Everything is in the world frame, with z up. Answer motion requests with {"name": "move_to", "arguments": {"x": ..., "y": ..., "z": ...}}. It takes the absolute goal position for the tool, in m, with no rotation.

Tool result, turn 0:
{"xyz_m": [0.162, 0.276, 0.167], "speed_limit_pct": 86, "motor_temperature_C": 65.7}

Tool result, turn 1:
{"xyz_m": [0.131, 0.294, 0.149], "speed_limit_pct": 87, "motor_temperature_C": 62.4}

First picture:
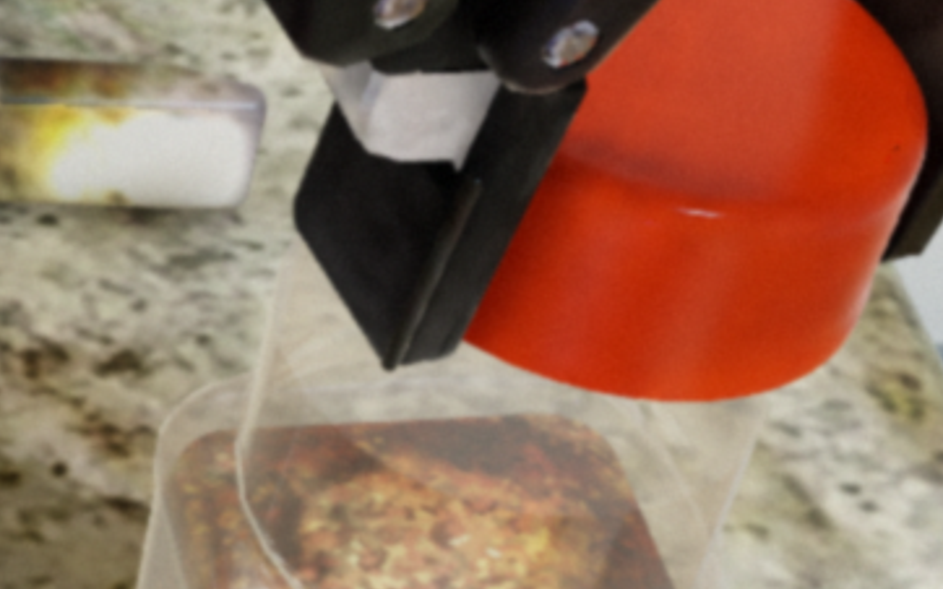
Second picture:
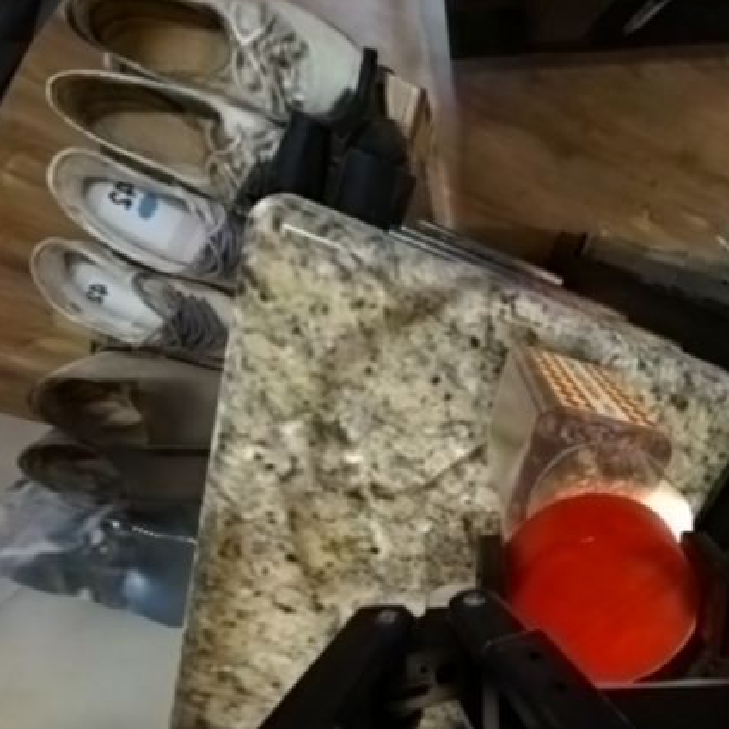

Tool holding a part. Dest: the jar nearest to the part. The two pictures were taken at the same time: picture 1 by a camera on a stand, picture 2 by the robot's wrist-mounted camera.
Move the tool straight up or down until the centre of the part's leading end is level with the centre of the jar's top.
{"name": "move_to", "arguments": {"x": 0.131, "y": 0.294, "z": 0.141}}
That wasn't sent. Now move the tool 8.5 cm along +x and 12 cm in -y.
{"name": "move_to", "arguments": {"x": 0.216, "y": 0.174, "z": 0.149}}
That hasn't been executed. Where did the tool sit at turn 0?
[0.162, 0.276, 0.167]
